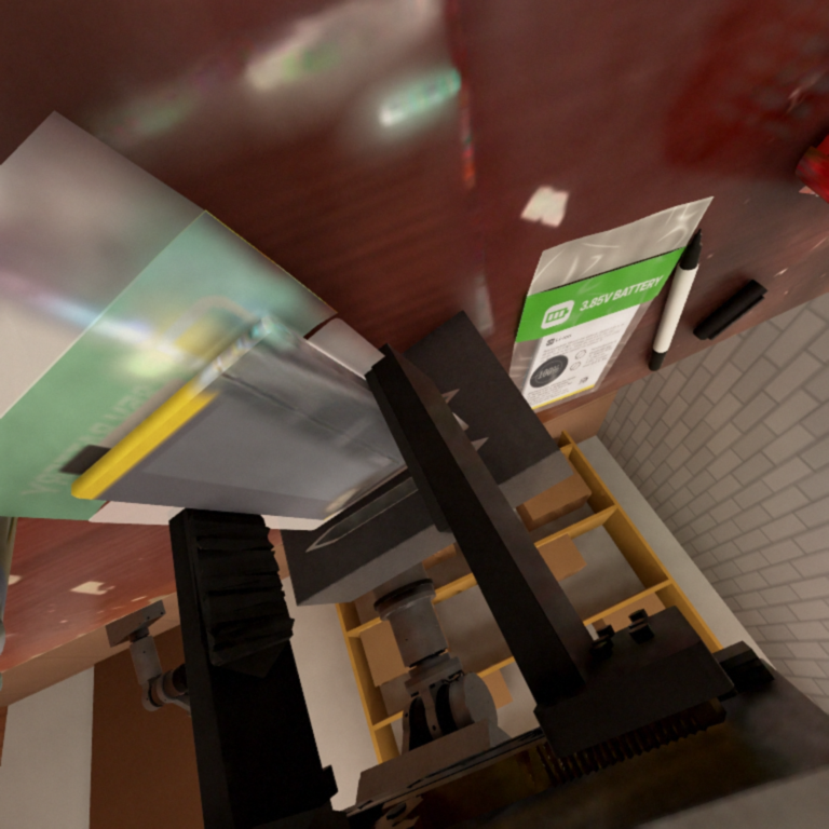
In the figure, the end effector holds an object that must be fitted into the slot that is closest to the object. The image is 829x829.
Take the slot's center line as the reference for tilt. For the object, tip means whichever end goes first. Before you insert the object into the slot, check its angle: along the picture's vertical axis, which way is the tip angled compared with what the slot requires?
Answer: Up

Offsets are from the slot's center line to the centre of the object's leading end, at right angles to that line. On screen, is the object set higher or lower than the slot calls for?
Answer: higher
